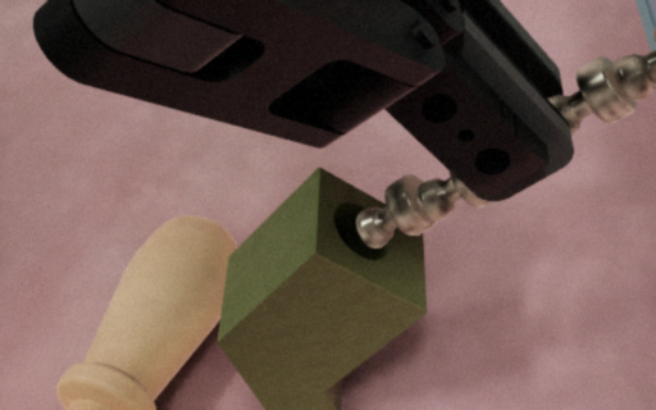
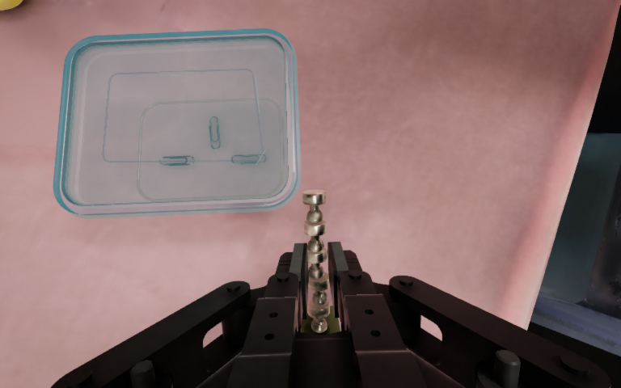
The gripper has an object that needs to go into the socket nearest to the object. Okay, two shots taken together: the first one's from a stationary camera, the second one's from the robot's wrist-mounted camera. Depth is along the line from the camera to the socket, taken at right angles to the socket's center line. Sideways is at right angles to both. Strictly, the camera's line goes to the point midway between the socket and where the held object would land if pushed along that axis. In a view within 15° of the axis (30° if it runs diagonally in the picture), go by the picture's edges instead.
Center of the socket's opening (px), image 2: (316, 331)
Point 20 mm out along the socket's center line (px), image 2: (315, 304)
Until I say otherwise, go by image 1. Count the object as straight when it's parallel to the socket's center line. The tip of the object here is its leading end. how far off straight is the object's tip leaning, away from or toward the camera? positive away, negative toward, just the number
-6.2°
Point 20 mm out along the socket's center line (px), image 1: (417, 180)
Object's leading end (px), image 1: (365, 232)
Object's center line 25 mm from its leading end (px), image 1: (454, 180)
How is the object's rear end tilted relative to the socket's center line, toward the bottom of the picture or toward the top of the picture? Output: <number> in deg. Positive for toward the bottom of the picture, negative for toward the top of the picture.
10.0
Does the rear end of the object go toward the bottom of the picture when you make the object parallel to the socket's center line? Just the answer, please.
No
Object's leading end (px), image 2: (319, 328)
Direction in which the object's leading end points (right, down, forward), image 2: [0.04, 0.98, 0.19]
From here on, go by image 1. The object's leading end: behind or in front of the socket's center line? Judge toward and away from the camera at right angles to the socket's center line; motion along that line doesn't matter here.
In front
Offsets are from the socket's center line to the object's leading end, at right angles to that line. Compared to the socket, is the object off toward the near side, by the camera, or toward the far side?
Toward the near side, 1.5 mm.
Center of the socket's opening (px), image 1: (361, 230)
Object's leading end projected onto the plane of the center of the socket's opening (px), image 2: (319, 330)
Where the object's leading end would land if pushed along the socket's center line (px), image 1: (361, 236)
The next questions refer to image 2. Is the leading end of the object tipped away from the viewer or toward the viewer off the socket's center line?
Toward
